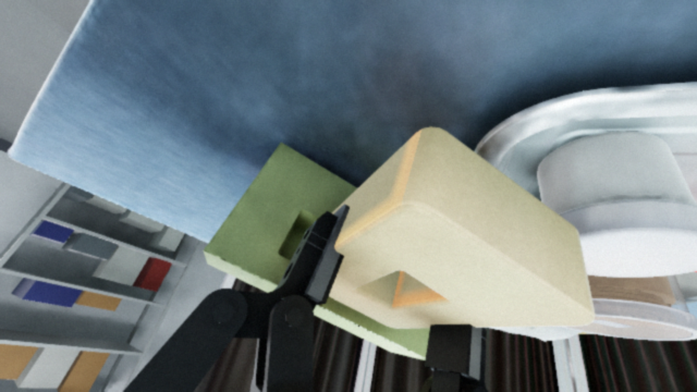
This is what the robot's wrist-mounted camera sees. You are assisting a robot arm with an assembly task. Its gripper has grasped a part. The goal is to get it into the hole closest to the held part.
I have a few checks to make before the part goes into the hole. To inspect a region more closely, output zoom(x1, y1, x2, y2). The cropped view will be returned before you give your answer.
zoom(190, 2, 580, 392)
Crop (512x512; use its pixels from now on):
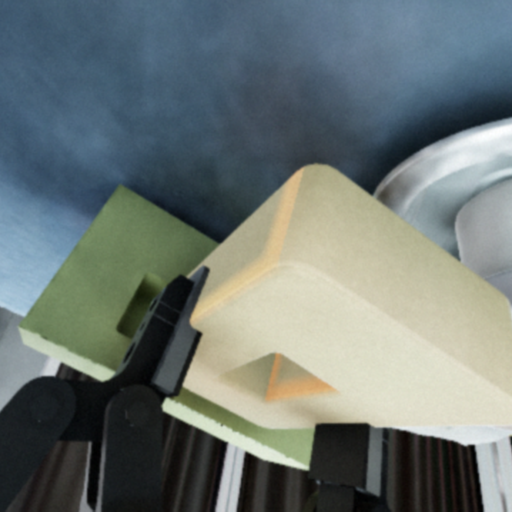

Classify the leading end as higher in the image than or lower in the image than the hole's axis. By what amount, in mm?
14 mm lower

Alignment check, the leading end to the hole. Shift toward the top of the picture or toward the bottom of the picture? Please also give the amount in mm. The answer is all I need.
14 mm up

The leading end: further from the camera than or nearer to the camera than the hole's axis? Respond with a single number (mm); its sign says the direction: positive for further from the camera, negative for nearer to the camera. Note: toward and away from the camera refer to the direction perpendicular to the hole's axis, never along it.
1

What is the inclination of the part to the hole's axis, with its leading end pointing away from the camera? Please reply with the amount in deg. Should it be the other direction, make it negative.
-4

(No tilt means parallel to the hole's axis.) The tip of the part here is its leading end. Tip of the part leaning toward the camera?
Yes

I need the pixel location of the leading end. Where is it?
(212, 363)

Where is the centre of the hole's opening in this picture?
(197, 334)

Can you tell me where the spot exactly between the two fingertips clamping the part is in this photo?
(279, 333)

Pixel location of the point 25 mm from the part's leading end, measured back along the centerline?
(242, 354)

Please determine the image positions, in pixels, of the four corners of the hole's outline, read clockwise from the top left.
(147, 270), (266, 337), (248, 399), (114, 330)

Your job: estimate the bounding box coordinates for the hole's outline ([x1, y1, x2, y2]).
[114, 270, 266, 399]

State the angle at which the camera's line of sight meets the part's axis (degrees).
29

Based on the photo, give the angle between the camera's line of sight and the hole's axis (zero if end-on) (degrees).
24

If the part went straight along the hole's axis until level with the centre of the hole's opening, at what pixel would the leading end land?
(208, 364)

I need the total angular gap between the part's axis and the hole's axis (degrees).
4
